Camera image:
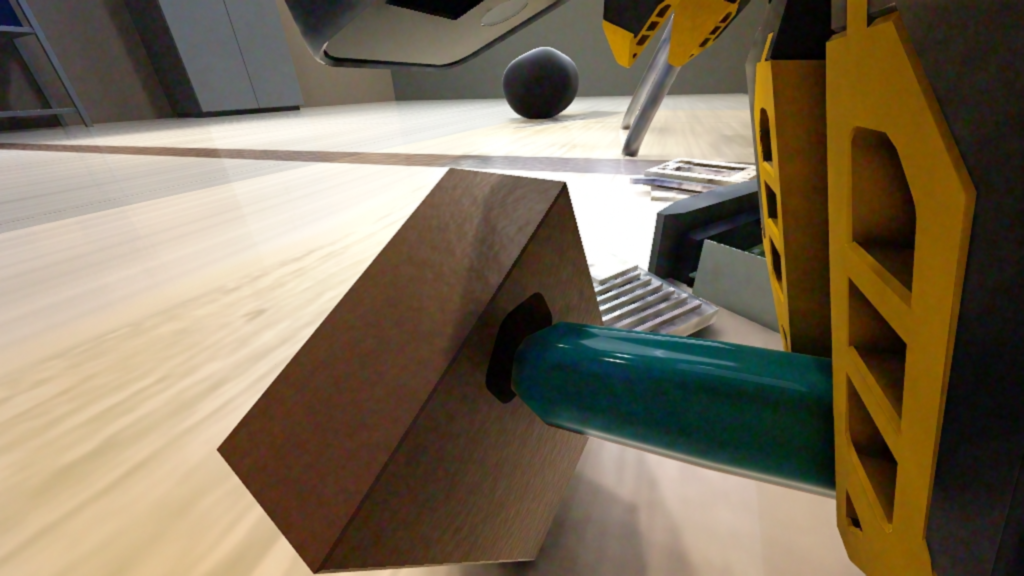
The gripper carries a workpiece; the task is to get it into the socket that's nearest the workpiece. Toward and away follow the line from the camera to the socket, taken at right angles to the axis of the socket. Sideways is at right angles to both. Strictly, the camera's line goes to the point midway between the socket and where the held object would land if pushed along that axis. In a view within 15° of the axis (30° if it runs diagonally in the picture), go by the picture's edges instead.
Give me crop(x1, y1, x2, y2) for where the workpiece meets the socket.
crop(380, 46, 910, 576)
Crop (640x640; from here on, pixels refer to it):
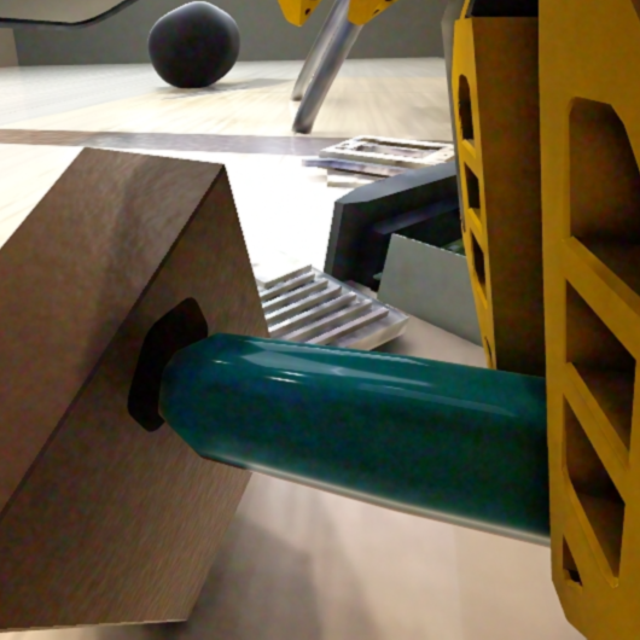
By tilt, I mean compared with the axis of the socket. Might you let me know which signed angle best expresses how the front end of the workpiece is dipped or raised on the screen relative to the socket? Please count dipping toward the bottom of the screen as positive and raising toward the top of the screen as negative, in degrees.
+12°
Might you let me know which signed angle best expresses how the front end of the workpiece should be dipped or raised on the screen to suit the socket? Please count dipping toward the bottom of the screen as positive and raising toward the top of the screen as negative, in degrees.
-12°
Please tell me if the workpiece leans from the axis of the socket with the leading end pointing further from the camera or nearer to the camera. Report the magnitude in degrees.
Nearer, 5°
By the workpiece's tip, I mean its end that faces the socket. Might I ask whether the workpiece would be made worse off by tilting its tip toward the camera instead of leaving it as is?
Yes
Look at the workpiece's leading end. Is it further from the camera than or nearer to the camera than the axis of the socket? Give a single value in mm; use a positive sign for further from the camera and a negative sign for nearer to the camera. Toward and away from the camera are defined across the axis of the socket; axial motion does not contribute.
-1.6
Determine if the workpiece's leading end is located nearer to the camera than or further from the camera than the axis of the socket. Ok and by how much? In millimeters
Nearer, 1.6 mm
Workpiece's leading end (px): (167, 385)
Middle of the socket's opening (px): (172, 365)
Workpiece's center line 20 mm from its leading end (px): (284, 409)
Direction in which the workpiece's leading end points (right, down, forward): [-0.91, -0.10, 0.40]
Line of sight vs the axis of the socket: 63°
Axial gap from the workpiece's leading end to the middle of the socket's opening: 1.6 mm
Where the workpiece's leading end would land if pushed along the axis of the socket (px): (160, 382)
